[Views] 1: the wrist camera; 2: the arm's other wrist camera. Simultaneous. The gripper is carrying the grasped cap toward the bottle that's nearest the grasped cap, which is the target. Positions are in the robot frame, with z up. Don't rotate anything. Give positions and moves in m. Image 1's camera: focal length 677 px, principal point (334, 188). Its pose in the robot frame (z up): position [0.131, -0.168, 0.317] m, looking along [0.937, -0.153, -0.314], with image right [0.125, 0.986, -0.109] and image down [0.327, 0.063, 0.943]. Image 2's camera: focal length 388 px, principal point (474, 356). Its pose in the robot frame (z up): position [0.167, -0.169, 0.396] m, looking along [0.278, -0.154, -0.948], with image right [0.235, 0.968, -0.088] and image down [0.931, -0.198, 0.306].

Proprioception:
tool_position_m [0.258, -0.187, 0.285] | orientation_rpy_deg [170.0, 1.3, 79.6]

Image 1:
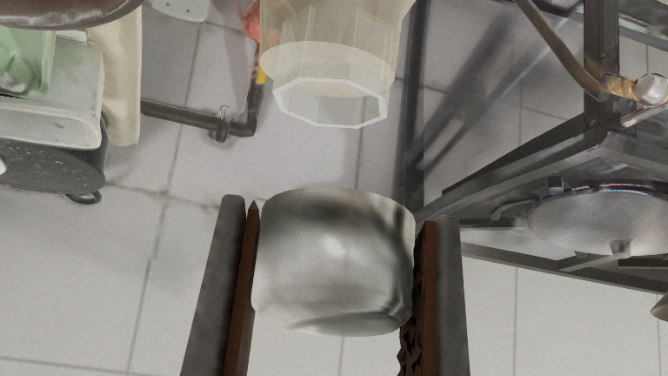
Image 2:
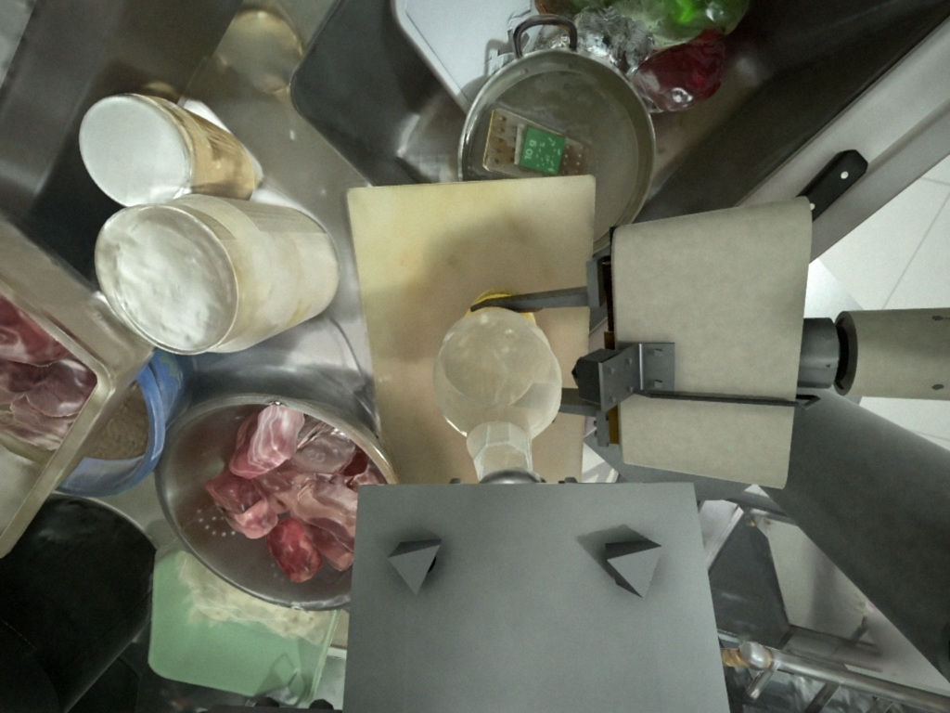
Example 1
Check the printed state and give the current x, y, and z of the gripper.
[0.258, -0.187, 0.285]
